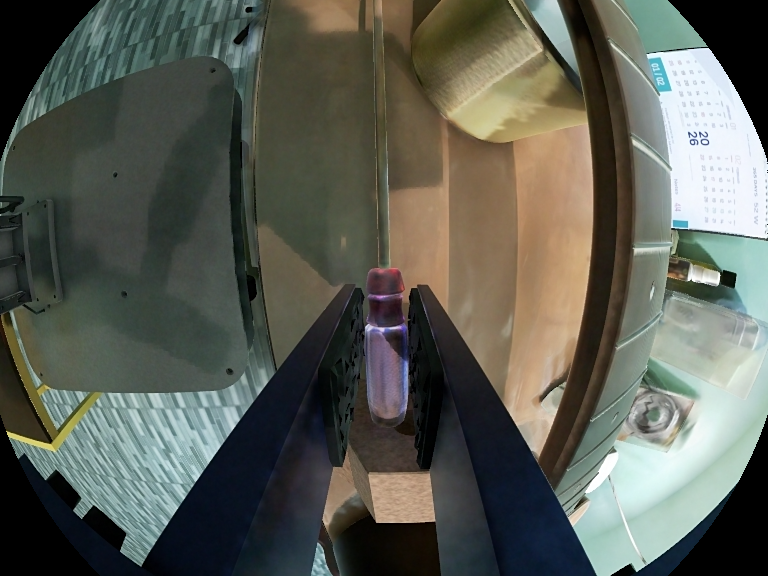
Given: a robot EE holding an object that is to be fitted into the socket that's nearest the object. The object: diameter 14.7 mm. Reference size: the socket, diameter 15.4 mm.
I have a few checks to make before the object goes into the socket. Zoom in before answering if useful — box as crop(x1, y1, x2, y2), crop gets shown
crop(290, 240, 510, 460)
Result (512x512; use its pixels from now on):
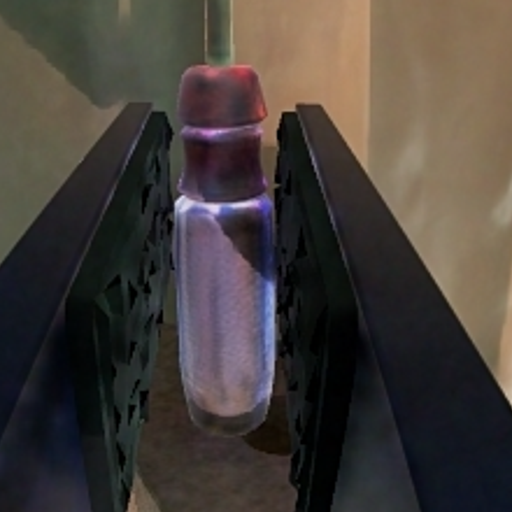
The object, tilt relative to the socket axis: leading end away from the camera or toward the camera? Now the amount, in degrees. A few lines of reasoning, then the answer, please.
Leading end at (228, 419)
50 mm back along its center line: (221, 116)
If it were straight, that would be at (210, 125)
The difference has a component of 11.7 px away from the camera
At about 1.98 px/mm, that's 11.7 / 1.98 = 5.9 mm
Its tail end leans asin(5.9 / 50) = 7° that way, so its leading end points toward the camera
Answer: toward, 7 deg
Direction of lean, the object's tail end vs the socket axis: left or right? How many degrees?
right, 1 deg
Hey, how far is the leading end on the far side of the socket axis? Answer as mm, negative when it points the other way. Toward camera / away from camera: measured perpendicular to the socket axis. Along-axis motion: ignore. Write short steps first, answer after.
Leading end at (228, 419), socket at (284, 423)
Gap along the axis ≈ 2.1 mm
Pushed straight in, it lands at (229, 428)
Its miss has a component of 2.7 px toward the camera
Scale that way ≈ 3.94 px/mm
Offset = 2.7 / 3.94 = 0.7 mm
Answer: -0.7
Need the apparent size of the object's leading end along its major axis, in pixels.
76 px
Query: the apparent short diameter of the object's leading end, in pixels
42 px
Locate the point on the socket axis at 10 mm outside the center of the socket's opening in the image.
(284, 377)
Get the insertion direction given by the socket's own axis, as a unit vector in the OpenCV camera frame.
[0.05, 0.97, 0.25]
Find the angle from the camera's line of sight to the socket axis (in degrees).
48 deg
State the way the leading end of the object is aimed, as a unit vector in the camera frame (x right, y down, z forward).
[0.03, 0.99, 0.14]
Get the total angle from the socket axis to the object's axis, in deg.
7 deg
